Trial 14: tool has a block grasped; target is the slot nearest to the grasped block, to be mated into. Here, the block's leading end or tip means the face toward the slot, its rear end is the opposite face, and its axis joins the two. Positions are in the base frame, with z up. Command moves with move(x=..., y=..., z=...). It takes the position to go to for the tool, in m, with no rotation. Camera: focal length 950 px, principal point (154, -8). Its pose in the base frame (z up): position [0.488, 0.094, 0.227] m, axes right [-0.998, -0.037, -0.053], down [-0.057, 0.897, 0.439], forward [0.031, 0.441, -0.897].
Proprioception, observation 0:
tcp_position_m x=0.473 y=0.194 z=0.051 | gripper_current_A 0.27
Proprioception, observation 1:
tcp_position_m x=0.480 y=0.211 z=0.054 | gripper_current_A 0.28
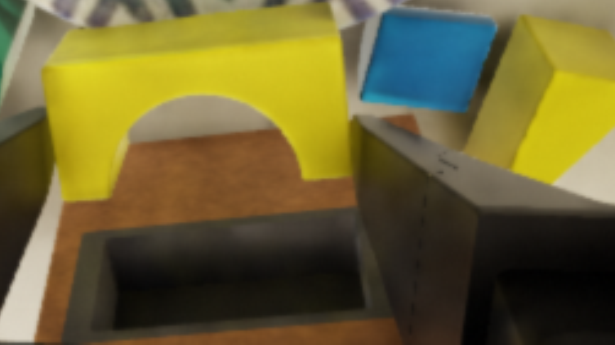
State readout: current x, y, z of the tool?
x=0.480 y=0.211 z=0.054
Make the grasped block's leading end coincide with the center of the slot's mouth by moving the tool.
move(x=0.474, y=0.241, z=0.055)
